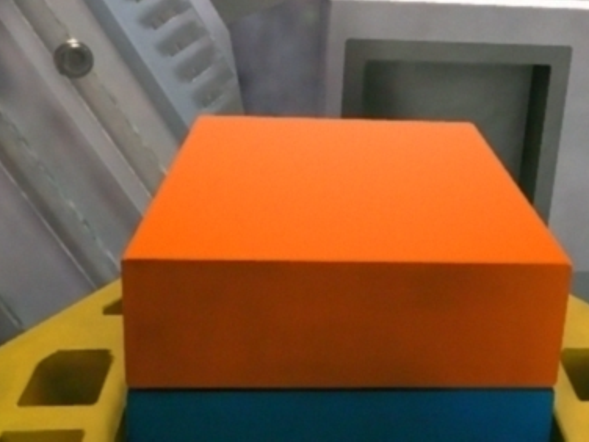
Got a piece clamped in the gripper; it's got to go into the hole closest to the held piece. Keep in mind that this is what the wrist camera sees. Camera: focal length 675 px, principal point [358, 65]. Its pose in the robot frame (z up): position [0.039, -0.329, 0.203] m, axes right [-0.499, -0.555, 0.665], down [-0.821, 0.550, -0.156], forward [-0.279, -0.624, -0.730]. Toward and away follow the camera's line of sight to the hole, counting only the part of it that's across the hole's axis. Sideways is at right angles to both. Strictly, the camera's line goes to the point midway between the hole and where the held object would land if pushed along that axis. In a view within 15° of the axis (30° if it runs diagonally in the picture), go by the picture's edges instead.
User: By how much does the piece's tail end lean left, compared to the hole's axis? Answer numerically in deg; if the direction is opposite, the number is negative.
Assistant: 4
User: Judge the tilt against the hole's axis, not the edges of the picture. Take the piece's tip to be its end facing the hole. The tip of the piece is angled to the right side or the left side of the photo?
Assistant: It is angled to the right side.
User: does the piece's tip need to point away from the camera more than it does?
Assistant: no
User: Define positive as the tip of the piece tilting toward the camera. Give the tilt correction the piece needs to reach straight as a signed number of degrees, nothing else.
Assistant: 2
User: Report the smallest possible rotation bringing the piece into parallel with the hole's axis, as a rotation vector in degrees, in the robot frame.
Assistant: [4, -2, 2]
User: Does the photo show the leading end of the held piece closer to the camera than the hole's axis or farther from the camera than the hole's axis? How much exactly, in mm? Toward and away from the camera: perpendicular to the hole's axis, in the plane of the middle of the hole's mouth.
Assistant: closer, 22 mm
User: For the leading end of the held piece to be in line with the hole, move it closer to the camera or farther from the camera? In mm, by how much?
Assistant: farther, 22 mm
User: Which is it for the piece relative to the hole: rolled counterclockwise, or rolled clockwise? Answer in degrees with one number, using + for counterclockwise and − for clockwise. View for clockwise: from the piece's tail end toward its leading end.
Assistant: 1
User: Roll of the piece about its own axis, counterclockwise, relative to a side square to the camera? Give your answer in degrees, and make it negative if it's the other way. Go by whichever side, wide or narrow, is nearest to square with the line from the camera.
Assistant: -5
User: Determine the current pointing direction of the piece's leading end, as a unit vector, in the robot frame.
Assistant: [-0.04, -0.70, -0.71]
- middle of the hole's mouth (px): [451, 153]
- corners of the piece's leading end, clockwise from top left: [197, 114], [473, 121], [451, 357], [199, 357]
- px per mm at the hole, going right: 3.3
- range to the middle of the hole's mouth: 20.8 cm
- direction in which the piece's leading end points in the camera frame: [-0.06, -0.24, 0.97]
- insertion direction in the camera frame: [-0.15, -0.24, 0.96]
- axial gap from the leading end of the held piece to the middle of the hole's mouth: 57 mm
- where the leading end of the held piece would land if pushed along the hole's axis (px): [310, 148]
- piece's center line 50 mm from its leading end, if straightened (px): [371, 417]
